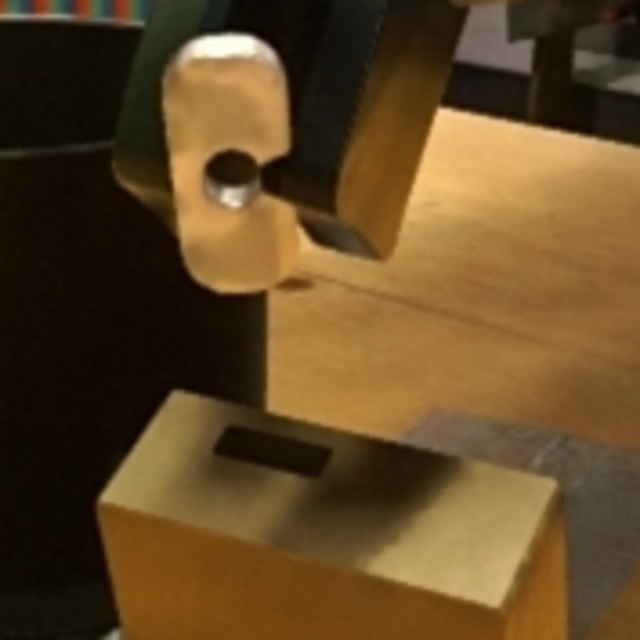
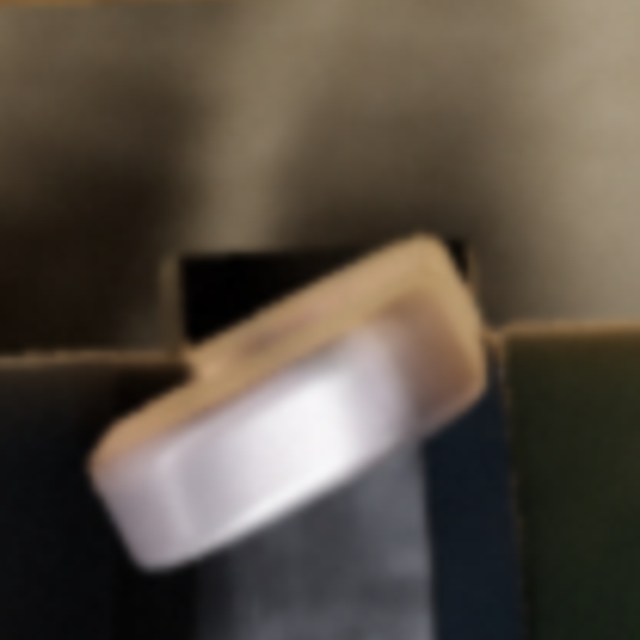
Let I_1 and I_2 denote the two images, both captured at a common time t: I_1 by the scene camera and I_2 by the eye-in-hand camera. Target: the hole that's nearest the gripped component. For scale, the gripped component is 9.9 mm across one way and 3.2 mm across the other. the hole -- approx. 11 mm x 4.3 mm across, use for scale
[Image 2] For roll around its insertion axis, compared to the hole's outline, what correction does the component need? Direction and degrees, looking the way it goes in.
Clockwise 25°
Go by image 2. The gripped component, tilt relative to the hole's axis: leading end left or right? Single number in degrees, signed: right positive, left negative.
1
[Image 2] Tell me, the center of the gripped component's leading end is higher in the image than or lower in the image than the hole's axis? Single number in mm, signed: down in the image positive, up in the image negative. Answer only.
-0.4
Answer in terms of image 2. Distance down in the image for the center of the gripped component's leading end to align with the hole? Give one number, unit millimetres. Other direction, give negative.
0.4
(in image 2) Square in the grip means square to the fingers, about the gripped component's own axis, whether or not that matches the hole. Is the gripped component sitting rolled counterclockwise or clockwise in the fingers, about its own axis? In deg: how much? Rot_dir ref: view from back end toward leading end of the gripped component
Counterclockwise, 25 degrees
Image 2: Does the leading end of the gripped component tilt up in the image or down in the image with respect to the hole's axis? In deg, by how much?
Up, 1 degree
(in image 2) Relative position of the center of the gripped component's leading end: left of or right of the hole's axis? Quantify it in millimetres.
Right, 0.2 mm
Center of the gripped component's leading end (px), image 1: (244, 283)
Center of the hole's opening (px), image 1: (272, 451)
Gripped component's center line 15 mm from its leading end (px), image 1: (229, 138)
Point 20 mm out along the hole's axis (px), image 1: (248, 283)
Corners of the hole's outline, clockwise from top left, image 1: (228, 423), (336, 449), (317, 480), (208, 453)
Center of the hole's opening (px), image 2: (318, 310)
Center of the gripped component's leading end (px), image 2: (314, 345)
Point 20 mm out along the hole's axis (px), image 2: (308, 357)
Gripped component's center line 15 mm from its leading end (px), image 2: (294, 402)
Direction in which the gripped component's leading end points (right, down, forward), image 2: [0.05, -0.04, 1.00]
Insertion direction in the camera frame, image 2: [0.04, -0.02, 1.00]
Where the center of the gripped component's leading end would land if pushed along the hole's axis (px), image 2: (323, 299)
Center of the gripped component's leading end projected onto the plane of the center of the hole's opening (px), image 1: (268, 453)
